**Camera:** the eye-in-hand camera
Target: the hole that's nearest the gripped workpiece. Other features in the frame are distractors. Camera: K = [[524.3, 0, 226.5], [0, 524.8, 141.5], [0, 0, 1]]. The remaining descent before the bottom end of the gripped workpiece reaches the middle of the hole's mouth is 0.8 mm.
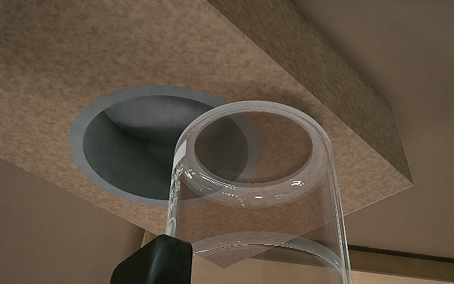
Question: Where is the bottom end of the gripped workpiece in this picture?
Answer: [253, 148]
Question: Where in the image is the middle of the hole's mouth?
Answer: [166, 154]
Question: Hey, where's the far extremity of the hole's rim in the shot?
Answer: [170, 200]
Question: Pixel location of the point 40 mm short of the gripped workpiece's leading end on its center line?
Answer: [255, 280]
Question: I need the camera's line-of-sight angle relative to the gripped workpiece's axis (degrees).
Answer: 49 degrees
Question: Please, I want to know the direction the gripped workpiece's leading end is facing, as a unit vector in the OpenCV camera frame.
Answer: [0.02, -0.75, 0.66]
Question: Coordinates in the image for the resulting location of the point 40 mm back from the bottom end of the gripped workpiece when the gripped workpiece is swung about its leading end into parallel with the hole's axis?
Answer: [260, 281]
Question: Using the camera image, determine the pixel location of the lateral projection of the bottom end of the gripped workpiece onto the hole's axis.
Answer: [166, 156]
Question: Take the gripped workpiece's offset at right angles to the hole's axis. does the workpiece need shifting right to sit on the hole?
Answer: no
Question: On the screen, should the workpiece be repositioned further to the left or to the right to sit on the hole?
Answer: It should be repositioned further to the left.
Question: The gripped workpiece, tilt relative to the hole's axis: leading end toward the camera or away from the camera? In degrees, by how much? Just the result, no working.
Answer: Away, 1 degree
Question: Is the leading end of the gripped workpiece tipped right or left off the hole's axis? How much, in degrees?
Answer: Right, 2 degrees
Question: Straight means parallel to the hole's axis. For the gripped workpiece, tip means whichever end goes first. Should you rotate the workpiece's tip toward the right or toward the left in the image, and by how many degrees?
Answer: Toward the left, 2°
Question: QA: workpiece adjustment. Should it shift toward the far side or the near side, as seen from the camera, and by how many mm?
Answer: Far side, 4.2 mm
